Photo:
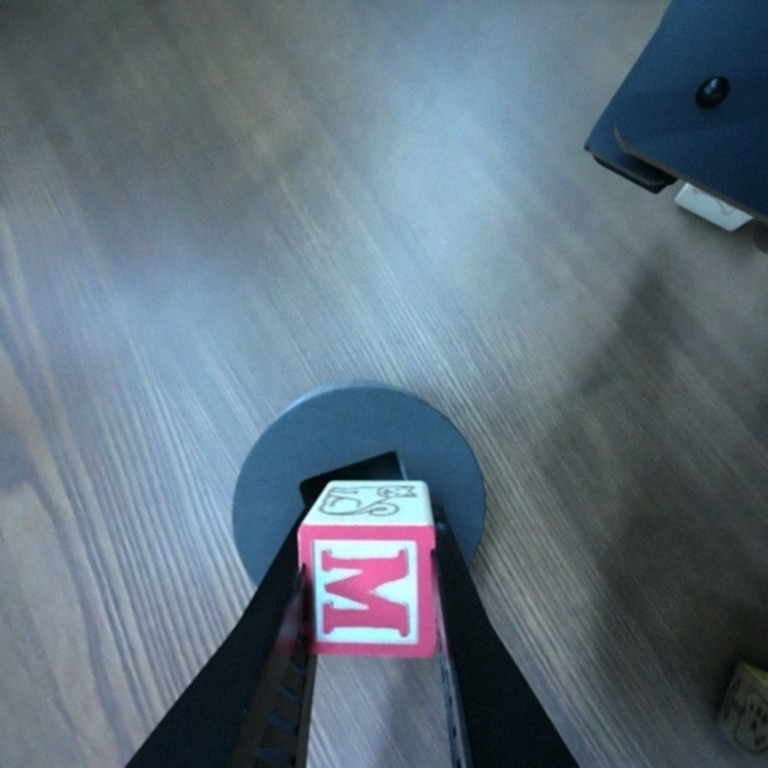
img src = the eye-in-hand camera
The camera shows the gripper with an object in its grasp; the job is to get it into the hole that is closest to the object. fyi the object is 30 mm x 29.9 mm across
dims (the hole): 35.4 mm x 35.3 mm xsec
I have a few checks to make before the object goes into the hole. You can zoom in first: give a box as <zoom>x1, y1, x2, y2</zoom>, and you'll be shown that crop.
<zoom>240, 370, 530, 660</zoom>
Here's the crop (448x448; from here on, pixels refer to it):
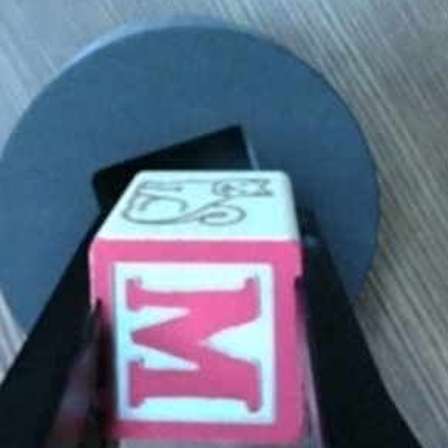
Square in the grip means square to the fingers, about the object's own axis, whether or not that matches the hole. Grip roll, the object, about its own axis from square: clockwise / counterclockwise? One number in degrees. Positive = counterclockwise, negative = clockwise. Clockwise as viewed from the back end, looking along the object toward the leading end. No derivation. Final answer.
-2
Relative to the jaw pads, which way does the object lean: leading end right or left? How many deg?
0°
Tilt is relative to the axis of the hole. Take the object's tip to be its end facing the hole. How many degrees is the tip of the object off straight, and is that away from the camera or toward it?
3°, away from the camera
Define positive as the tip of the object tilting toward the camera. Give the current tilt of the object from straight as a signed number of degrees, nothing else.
-3
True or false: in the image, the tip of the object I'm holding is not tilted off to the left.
True
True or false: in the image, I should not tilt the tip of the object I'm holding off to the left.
False
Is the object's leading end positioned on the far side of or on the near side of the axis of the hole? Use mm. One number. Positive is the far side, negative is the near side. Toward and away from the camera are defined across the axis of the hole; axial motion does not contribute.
-1.3
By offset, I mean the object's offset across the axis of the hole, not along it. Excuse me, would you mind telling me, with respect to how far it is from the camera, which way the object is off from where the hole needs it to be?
Too near the camera
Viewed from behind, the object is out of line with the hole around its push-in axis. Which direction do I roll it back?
Counterclockwise
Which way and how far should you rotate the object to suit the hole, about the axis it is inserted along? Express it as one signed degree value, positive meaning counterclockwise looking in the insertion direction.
+16°
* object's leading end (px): (213, 247)
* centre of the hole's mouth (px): (191, 221)
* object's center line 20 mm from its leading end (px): (203, 302)
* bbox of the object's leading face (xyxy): [134, 170, 292, 324]
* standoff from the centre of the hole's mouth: 16.7 mm
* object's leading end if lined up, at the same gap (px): (196, 258)
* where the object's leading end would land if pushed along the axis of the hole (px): (206, 212)
